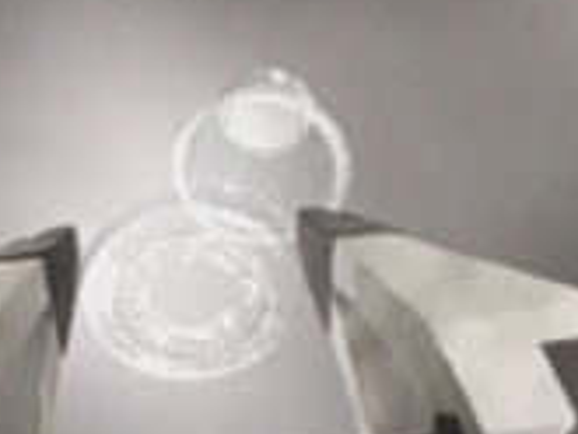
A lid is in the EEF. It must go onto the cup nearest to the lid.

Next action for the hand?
Swing the lid's back end 9.3° left, pivoting on its leading end. Shift the lid 11.8 mm right and 5.9 mm to the near side. Then guide it straight on.
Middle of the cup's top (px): (260, 172)
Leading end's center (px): (190, 279)
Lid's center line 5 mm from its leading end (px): (191, 294)
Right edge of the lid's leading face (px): (302, 285)
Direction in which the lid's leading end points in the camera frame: [-0.08, -0.50, 0.86]
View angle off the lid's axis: 36.1°
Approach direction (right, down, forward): [0.09, -0.51, 0.86]
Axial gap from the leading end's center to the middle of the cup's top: 38.7 mm
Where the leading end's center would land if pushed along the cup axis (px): (209, 186)
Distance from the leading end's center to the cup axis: 13.2 mm
